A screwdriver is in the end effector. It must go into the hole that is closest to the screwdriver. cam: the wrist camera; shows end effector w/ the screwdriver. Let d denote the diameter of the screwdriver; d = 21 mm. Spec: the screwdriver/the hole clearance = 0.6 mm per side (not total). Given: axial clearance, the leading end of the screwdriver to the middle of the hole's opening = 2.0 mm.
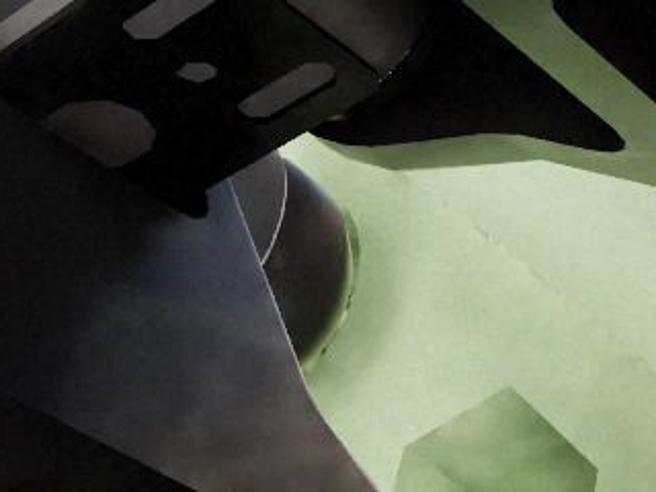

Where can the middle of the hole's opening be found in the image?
(276, 294)

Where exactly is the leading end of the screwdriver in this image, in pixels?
(302, 311)

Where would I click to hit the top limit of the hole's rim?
(335, 198)

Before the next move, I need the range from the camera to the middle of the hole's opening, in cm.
14.7 cm

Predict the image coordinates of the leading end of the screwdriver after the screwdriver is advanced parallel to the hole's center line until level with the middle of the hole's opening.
(316, 322)

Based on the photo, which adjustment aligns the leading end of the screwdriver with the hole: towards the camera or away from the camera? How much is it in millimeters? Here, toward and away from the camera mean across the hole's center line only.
7.7 mm away

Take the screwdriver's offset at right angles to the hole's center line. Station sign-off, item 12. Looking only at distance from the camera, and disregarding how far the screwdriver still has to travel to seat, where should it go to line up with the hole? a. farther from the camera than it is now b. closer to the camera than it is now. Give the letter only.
a

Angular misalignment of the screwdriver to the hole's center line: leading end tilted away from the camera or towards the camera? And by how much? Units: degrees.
3° towards
